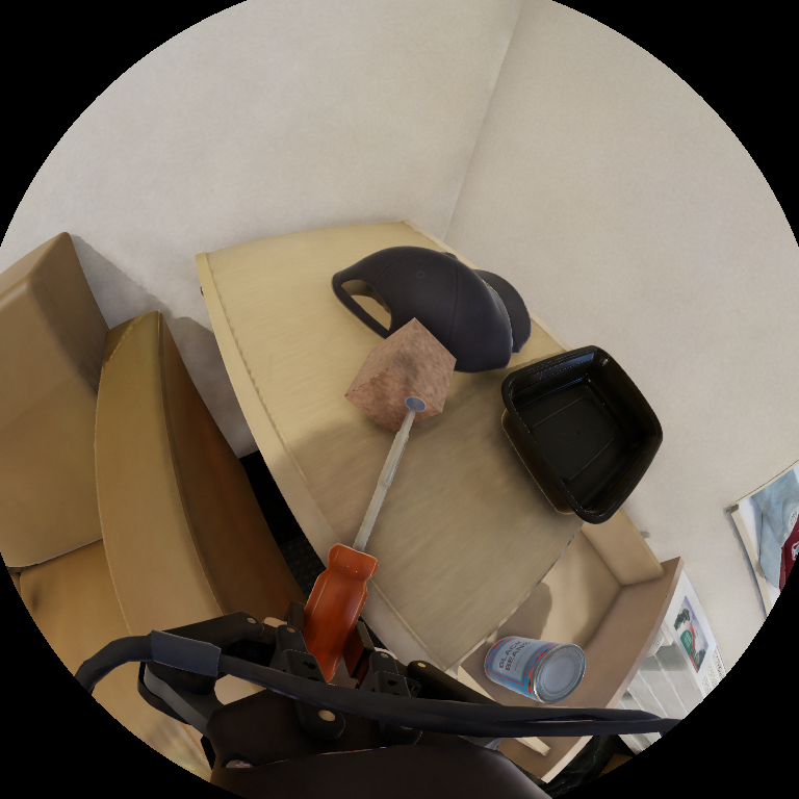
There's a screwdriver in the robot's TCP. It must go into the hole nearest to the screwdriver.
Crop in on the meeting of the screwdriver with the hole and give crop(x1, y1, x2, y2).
crop(340, 360, 450, 470)
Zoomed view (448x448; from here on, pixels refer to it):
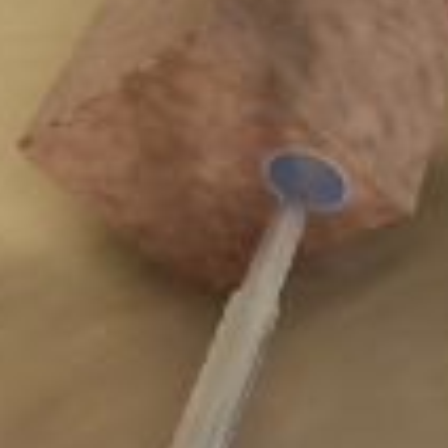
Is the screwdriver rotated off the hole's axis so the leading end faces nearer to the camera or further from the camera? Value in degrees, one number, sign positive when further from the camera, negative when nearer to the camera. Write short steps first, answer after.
If it were straight, the screwdriver would be seen about 53° from end-on
It's seen about 62° from end-on
Its rear end leans 62 - 53 = 9° further from the camera, so its leading end points nearer to the camera
So: -9
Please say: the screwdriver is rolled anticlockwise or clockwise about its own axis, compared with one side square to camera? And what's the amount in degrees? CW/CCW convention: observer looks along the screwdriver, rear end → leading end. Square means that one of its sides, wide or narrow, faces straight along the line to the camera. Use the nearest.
Unclear from this view: somewhere between 28° clockwise and 7° anticlockwise. A closer look or another angle would help.
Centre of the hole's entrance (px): (305, 180)
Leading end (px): (299, 188)
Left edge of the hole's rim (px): (267, 166)
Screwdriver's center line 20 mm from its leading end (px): (259, 292)
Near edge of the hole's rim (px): (314, 156)
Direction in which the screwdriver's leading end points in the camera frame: [0.34, -0.81, 0.48]
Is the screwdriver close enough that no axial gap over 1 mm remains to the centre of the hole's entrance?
Yes
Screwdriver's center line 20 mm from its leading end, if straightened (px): (264, 284)
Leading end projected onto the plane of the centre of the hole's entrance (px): (300, 185)
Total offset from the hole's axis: 1.7 mm
